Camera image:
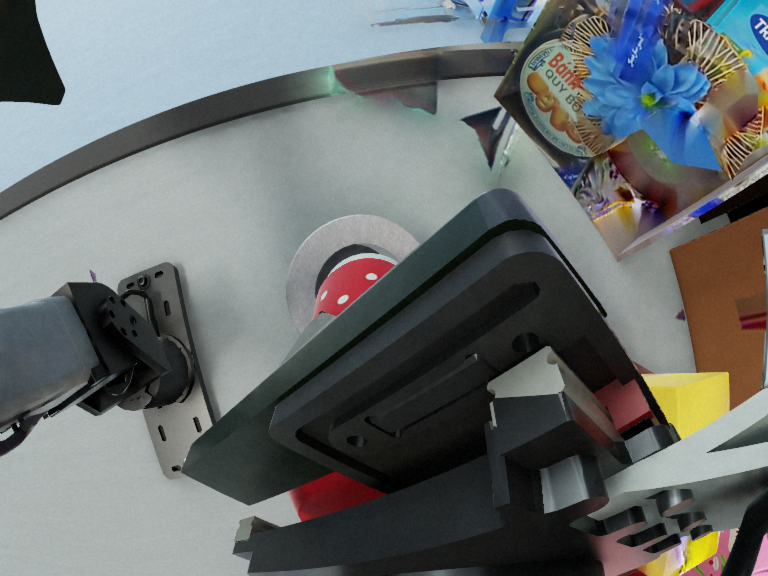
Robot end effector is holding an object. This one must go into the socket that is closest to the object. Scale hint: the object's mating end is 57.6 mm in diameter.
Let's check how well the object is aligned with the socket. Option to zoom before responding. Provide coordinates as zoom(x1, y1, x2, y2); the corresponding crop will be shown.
zoom(260, 190, 460, 390)
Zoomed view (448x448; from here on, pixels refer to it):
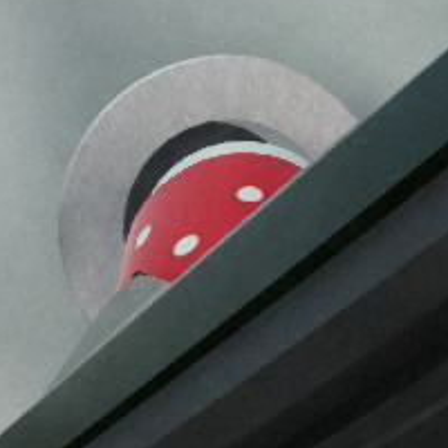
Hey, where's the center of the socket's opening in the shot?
(230, 227)
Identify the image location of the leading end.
(243, 232)
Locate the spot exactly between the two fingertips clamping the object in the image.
(277, 367)
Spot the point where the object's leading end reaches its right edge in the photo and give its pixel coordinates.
(343, 238)
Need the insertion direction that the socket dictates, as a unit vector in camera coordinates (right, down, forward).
[-0.22, -0.10, 0.97]
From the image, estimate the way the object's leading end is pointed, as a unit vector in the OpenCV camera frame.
[-0.04, -0.51, 0.86]
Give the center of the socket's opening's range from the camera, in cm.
23.0 cm
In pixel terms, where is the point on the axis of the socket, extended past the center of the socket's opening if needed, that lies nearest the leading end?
(239, 232)
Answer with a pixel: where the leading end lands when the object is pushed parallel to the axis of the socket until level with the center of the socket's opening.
(234, 227)
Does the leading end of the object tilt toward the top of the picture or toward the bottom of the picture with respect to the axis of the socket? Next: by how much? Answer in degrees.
up, 25 degrees
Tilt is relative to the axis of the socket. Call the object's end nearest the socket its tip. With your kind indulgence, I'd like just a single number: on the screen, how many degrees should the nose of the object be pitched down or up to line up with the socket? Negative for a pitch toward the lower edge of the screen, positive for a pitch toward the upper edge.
-25°
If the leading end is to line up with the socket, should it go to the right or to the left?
left
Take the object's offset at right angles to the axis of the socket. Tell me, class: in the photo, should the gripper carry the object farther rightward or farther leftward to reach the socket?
It should carry it farther leftward.
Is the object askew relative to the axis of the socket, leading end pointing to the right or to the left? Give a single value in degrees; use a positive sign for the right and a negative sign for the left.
9
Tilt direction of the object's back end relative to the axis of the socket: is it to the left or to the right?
left
